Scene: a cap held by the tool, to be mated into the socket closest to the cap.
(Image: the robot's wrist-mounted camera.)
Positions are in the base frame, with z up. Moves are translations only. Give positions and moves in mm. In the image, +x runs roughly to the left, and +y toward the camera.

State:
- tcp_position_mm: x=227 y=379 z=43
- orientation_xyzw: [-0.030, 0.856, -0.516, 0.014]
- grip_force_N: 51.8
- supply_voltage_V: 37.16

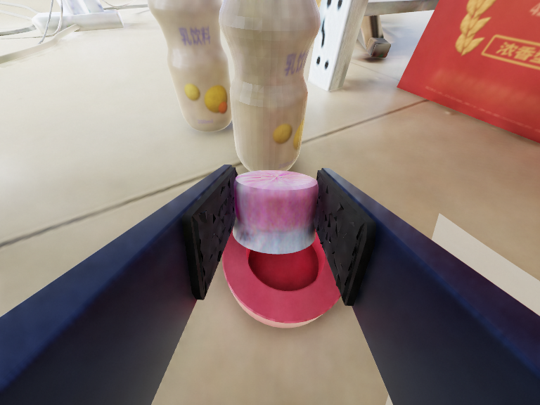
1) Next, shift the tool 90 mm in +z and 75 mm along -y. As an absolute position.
x=227 y=304 z=133
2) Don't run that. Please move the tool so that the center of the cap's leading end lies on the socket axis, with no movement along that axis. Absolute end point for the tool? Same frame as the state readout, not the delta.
x=220 y=381 z=43
